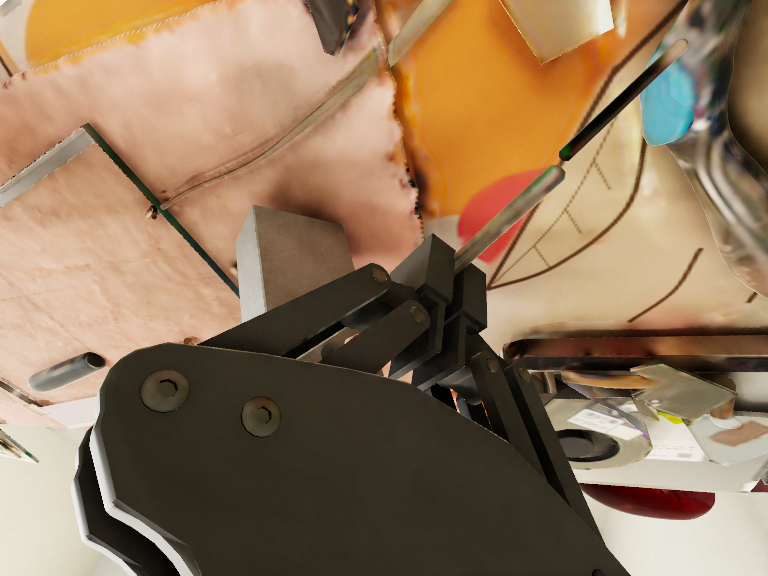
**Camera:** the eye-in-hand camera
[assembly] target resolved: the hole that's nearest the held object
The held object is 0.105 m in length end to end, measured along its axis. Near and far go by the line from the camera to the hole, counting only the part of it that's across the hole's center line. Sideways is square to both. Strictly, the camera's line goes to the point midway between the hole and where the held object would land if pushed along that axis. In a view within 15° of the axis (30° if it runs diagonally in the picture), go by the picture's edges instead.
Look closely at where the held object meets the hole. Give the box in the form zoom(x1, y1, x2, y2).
zoom(280, 320, 380, 420)
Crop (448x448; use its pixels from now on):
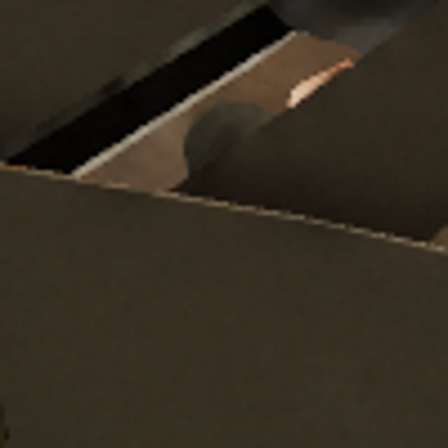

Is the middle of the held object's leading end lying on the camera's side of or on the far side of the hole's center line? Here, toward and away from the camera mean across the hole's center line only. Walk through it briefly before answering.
Leading end at (334,142), hole at (248,163)
Gap along the axis ≈ 11.3 mm
Pushed straight in, it lands at (262,210)
Its miss has a component of 22.4 px towards the camera
Scale that way ≈ 10.65 px/mm
Offset = 22.4 / 10.65 = 2.1 mm
Final answer: camera's side

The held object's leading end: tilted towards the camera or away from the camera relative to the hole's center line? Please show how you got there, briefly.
If it were straight, the held object would be seen about 41° from end-on
It's seen about 48° from end-on
Its tail end leans 48 - 41 = 7° away from the camera, so its leading end points towards the camera
Final answer: towards

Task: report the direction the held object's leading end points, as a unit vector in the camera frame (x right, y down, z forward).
[-0.59, 0.60, 0.54]
